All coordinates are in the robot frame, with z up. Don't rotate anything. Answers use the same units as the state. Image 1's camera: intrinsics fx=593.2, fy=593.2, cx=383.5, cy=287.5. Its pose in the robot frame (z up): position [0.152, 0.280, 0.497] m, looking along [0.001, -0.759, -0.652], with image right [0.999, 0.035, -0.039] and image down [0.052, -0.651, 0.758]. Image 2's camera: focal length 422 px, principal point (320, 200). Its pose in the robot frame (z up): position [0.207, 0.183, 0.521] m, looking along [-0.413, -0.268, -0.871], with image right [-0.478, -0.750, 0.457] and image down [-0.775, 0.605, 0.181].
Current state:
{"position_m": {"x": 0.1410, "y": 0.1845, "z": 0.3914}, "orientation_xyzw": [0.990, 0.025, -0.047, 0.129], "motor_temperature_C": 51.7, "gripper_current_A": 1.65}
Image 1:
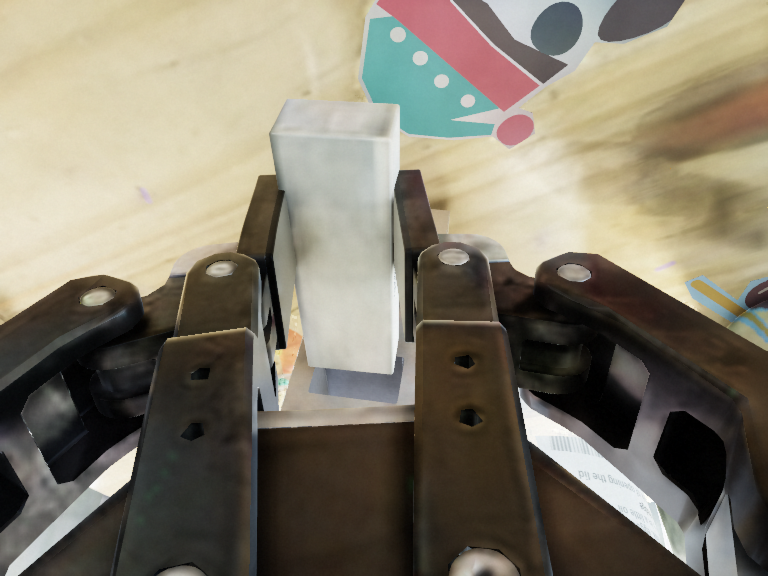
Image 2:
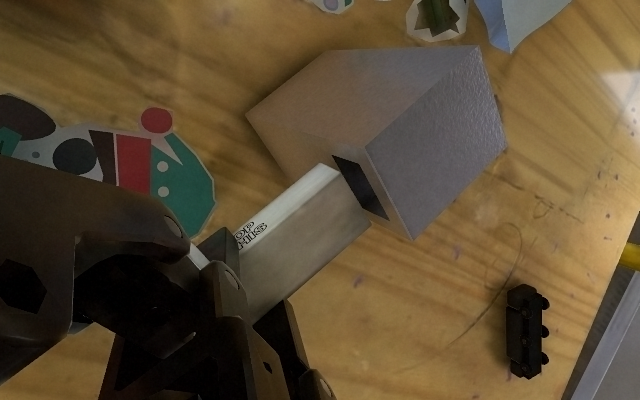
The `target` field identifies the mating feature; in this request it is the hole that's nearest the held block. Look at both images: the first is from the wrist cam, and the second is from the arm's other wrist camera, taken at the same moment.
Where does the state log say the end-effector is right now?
{"x": 0.1410, "y": 0.1845, "z": 0.3914}
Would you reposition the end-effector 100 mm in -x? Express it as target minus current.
{"x": -0.1000, "y": 0.0000, "z": 0.0000}
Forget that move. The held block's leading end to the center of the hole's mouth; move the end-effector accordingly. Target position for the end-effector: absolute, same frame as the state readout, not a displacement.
{"x": 0.1422, "y": 0.1815, "z": 0.3974}
